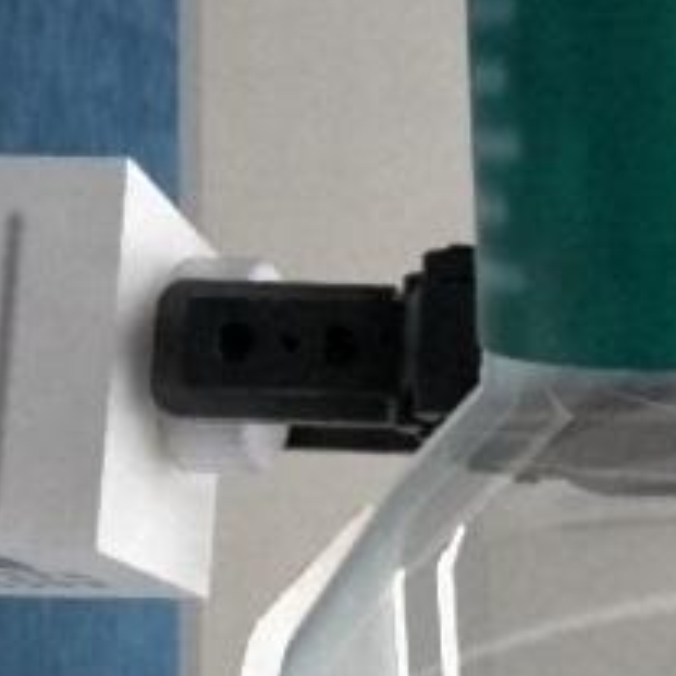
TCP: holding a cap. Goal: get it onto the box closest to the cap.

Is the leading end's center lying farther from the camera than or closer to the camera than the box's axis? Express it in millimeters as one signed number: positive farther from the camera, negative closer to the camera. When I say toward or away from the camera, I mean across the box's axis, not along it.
0.4
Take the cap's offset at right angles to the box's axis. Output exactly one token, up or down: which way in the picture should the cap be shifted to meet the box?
down
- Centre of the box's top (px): (171, 394)
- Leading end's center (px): (187, 365)
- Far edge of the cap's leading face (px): (218, 366)
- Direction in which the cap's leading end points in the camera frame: [-1.00, -0.02, 0.00]
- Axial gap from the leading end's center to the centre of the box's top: 2.6 mm
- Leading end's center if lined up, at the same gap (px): (186, 395)
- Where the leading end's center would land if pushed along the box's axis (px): (172, 364)
